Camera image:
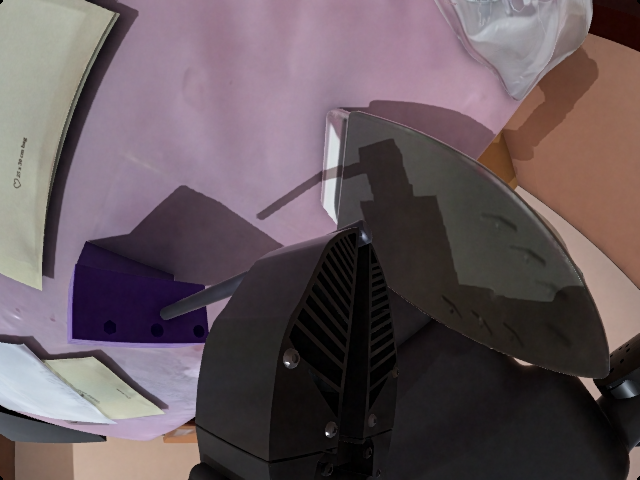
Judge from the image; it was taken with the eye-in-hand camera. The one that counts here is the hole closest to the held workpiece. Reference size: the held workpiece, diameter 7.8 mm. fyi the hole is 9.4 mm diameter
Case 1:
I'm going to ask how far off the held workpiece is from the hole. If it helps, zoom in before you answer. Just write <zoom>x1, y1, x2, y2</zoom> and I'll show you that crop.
<zoom>110, 260, 210, 360</zoom>
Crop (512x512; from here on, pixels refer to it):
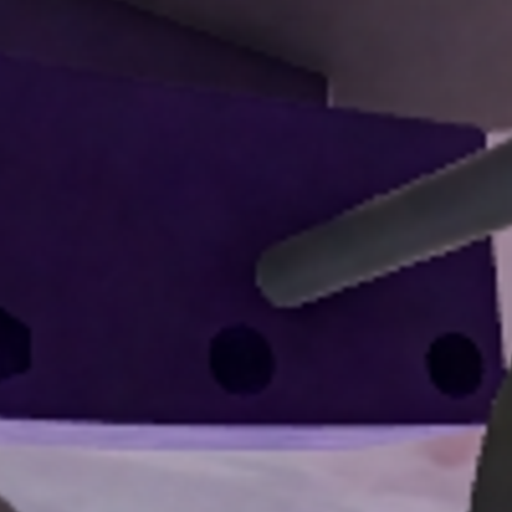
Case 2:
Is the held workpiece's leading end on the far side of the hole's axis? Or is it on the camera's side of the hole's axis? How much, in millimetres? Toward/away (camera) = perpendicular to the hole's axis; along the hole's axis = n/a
6 mm to the far side
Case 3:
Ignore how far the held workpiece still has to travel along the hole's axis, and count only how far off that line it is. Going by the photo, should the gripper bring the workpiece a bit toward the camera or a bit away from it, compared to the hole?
A bit toward the camera, 6 mm.
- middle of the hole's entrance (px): (241, 360)
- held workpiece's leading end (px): (281, 276)
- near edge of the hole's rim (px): (211, 371)
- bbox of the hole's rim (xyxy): [208, 323, 274, 397]
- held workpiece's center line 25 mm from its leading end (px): (367, 241)
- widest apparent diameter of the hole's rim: 75 px
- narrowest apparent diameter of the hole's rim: 64 px
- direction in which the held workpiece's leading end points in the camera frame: [-0.81, 0.36, 0.47]
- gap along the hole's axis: 9 mm
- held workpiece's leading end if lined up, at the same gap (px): (266, 352)
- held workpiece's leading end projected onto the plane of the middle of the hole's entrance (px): (255, 286)
